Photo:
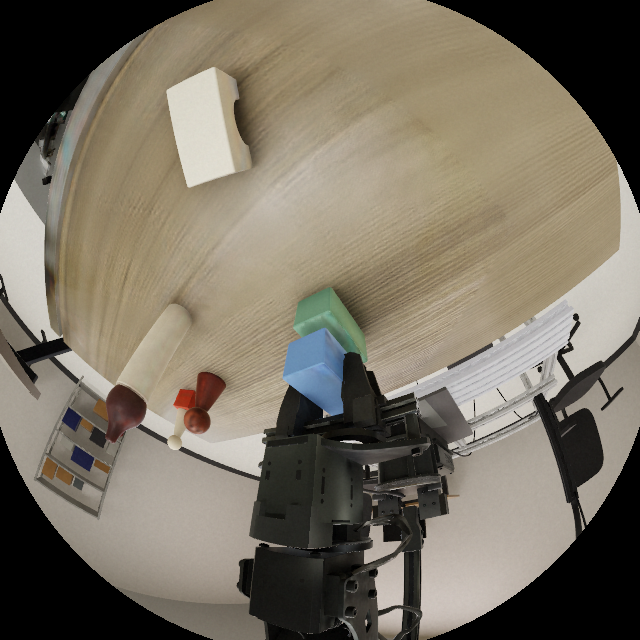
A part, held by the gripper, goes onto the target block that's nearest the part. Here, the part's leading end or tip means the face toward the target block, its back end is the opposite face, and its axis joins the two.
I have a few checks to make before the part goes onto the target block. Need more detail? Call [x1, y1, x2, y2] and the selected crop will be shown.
[280, 300, 400, 420]
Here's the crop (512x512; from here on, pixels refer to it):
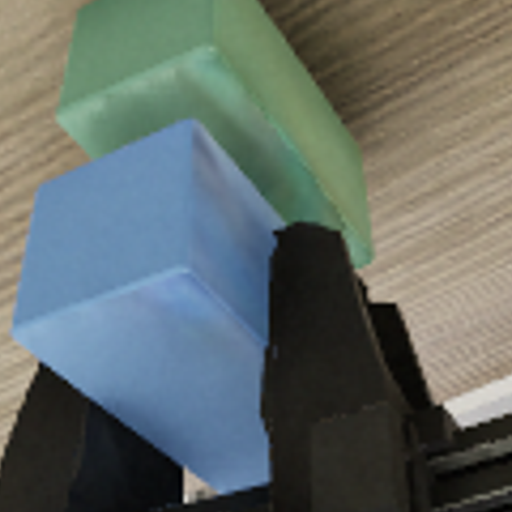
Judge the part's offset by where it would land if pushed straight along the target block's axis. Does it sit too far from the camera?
Yes.
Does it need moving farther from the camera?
No.
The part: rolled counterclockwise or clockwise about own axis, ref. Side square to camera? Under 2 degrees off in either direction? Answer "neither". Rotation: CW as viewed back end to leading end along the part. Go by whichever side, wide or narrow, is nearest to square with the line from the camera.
Counterclockwise
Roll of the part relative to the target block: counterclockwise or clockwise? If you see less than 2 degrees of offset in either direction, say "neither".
neither
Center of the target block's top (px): (226, 197)
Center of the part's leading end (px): (220, 263)
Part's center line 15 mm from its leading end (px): (219, 340)
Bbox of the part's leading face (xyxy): [32, 110, 378, 375]
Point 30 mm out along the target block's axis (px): (224, 347)
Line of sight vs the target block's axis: 47 degrees
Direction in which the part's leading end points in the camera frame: [0.04, -0.65, 0.76]
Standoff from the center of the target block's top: 11 mm
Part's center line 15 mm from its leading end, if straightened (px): (218, 340)
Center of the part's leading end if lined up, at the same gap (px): (225, 247)
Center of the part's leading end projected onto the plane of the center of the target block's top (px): (220, 214)
